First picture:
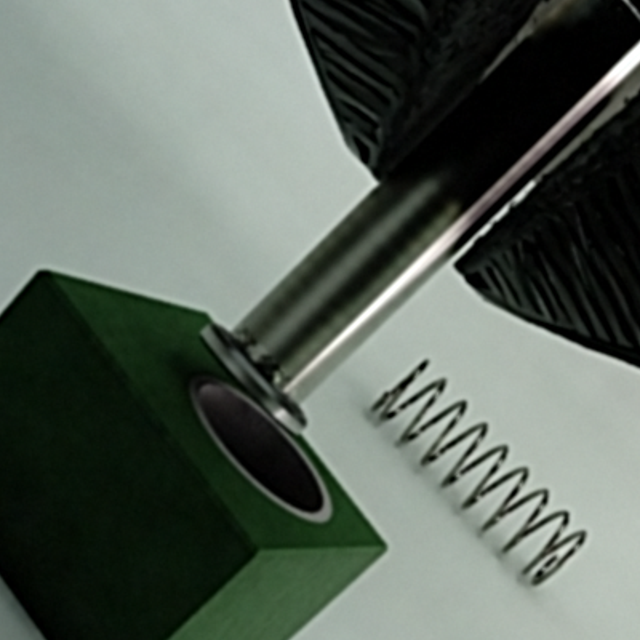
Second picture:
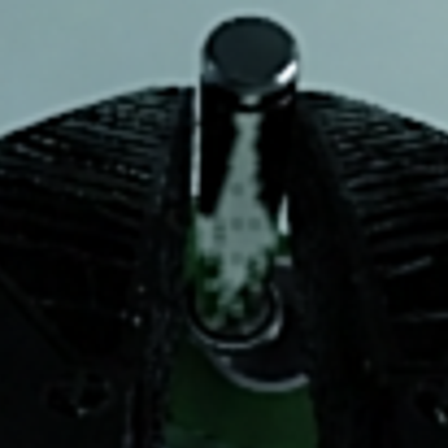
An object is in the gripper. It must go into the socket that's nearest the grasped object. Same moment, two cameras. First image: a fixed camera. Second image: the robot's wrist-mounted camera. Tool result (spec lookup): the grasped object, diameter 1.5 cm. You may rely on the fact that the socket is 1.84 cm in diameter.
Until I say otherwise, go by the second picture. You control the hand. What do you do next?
Tilt the object's tail end 12 degrees towards the camera, pivoting on its leading end. Move the object 5.8 mm right. Then guide it straight in.
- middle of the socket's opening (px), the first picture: [262, 448]
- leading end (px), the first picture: [247, 386]
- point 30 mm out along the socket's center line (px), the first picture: [463, 249]
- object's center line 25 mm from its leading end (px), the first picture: [418, 218]
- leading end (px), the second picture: [231, 312]
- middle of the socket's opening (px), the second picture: [269, 321]
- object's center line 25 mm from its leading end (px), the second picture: [238, 217]
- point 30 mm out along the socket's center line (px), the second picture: [283, 254]
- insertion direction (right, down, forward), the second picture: [-0.03, 0.39, 0.92]
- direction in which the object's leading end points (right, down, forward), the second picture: [-0.04, 0.57, 0.82]
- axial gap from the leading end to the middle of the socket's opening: 3.5 mm
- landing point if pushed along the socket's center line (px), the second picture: [230, 319]
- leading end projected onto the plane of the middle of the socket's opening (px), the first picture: [225, 408]
